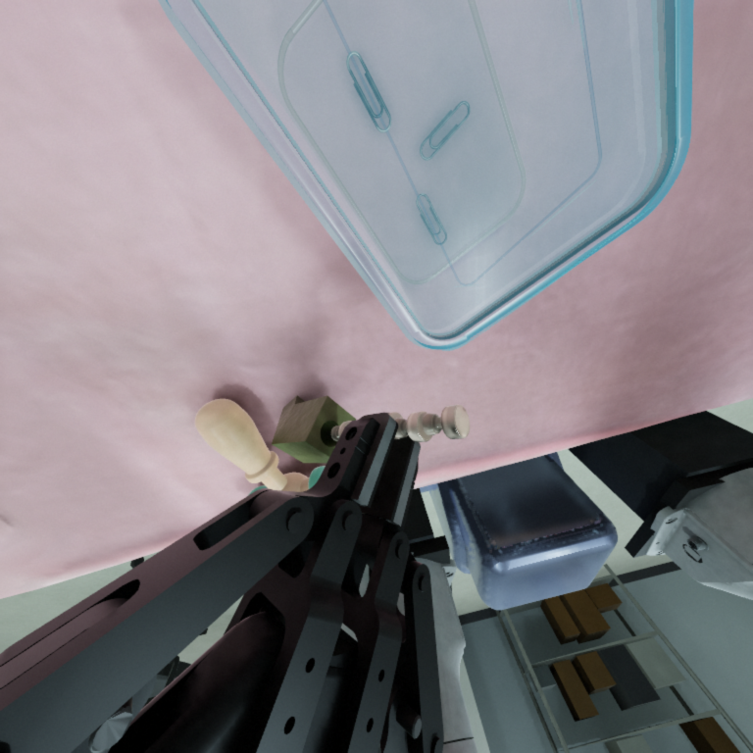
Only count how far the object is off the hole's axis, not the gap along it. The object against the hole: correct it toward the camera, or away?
toward the camera
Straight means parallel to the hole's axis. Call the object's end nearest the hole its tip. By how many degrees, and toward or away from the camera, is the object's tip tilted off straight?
4 degrees, away from the camera.
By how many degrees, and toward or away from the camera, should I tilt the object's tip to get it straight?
4 degrees, toward the camera.
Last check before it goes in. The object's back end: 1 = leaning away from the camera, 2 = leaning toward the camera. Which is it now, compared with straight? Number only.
2
